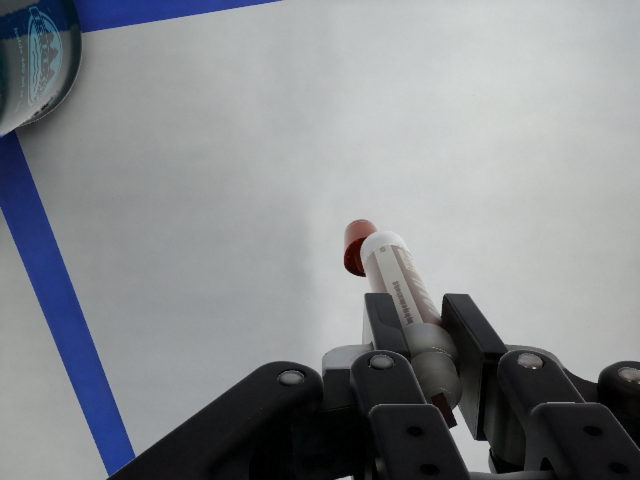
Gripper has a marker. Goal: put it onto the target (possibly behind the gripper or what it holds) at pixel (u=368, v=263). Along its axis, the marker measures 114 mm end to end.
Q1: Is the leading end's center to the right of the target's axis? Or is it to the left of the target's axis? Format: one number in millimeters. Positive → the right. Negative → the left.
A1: 7.0
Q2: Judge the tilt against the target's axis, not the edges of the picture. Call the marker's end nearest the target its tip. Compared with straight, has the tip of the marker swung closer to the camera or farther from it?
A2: farther
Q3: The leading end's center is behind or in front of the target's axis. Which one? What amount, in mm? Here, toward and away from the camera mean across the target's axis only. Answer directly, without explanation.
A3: 7.6 mm in front
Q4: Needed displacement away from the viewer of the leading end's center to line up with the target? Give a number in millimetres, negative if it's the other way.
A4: 7.6
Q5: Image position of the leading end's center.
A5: (383, 252)
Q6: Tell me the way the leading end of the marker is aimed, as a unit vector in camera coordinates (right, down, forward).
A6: [-0.03, -0.30, 0.95]
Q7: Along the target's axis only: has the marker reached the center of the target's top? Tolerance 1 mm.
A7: no
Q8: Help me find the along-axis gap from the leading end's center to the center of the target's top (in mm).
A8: 8.5
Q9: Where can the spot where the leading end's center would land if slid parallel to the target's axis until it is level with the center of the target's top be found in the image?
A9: (380, 242)
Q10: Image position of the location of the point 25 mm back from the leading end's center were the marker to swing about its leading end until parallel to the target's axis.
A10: (393, 284)
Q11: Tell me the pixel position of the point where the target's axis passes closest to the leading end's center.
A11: (370, 273)
